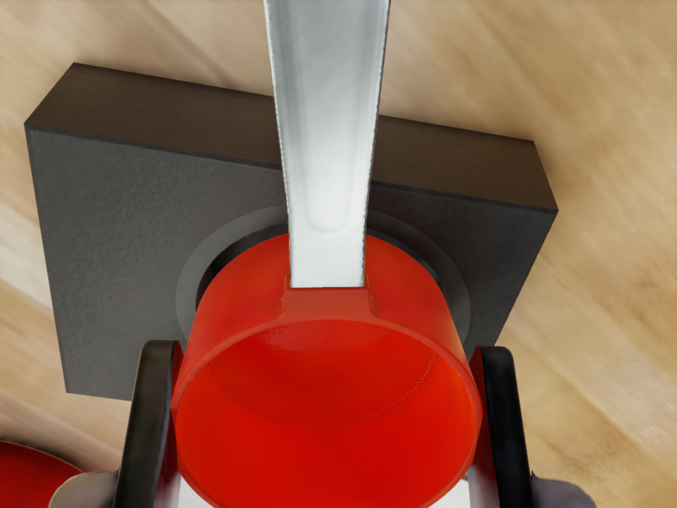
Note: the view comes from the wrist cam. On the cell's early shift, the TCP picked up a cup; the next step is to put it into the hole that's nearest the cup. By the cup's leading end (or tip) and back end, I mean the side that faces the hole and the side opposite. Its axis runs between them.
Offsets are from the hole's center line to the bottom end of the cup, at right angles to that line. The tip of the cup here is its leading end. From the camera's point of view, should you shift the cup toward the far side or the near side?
The far side
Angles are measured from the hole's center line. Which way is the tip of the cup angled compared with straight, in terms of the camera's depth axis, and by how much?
Away from the camera, 8.7°
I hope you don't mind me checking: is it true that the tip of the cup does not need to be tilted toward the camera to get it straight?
No
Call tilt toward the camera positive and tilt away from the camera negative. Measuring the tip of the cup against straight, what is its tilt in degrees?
-8.7°
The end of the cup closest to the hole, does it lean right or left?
It leans left.
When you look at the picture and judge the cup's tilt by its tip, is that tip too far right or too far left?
The tip is too far left.
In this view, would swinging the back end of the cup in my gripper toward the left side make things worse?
No
